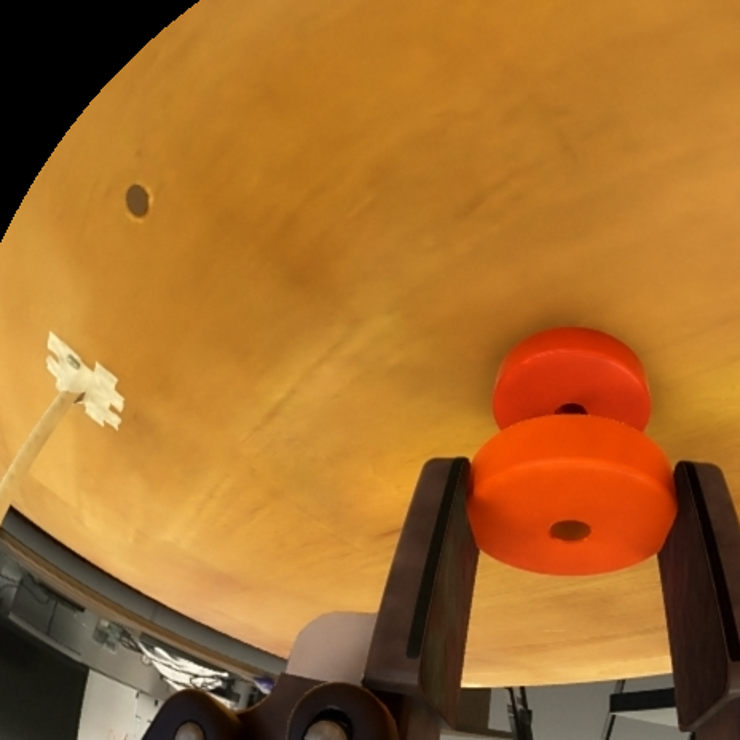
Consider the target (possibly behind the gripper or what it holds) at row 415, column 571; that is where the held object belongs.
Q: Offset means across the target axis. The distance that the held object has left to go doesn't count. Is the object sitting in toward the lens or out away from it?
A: in

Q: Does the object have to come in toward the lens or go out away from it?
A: out

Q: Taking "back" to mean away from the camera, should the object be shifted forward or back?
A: back
